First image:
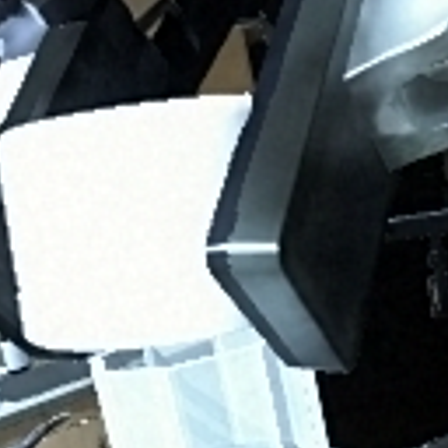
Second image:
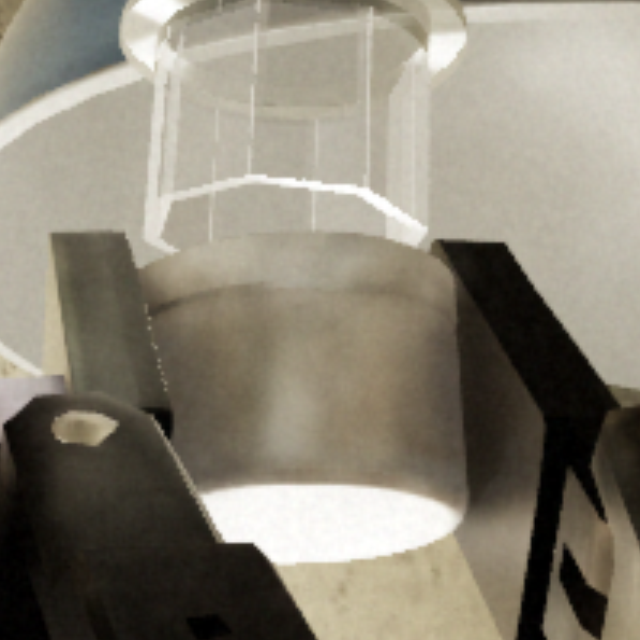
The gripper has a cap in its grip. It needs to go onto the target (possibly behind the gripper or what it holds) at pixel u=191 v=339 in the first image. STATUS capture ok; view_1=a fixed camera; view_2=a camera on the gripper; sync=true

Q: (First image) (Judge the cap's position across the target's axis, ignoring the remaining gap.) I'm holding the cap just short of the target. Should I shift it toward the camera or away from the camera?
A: I should shift it away from the camera.
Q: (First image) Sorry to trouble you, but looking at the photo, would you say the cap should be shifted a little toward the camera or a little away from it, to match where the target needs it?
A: away
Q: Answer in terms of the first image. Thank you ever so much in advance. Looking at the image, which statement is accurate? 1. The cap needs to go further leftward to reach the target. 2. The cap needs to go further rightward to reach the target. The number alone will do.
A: 2
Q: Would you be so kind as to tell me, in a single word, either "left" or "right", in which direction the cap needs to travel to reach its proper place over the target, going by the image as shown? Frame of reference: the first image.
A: right
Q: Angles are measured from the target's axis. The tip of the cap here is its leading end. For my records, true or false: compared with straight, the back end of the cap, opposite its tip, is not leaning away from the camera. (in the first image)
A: True
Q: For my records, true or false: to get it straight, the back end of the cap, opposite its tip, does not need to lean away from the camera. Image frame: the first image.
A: False
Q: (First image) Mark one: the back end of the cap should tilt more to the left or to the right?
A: left
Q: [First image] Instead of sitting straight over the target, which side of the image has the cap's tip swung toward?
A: Left
